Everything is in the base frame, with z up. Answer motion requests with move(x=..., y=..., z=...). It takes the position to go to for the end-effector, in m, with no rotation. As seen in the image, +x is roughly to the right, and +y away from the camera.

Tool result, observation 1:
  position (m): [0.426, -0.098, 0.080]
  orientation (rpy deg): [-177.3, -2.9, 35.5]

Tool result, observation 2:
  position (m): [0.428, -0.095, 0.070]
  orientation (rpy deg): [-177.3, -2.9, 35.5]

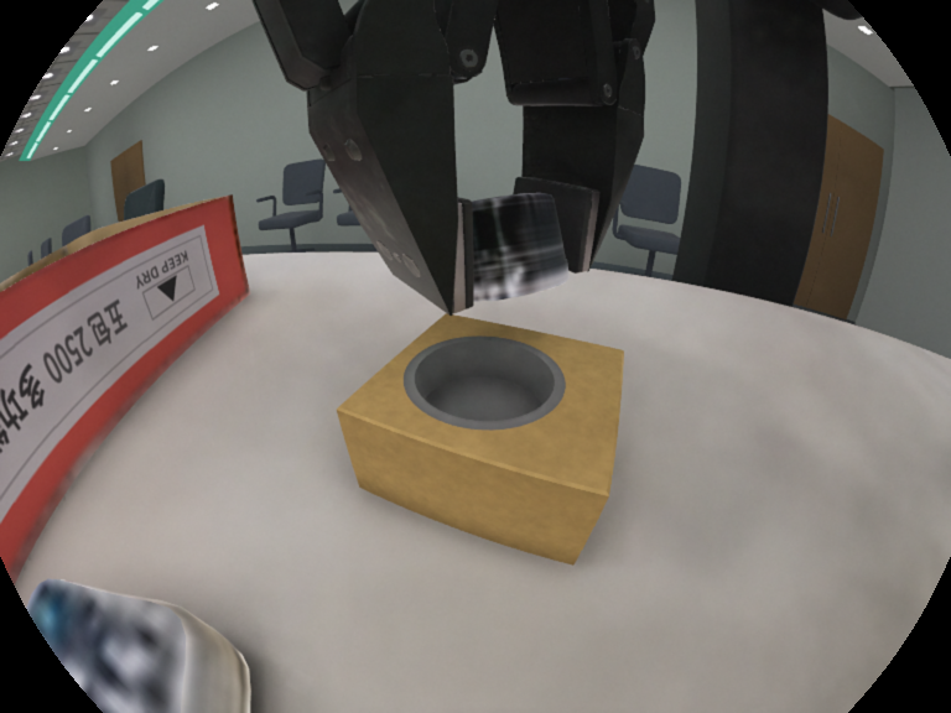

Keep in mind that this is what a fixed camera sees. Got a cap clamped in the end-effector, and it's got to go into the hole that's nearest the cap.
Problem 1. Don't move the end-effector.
move(x=0.428, y=-0.095, z=0.070)
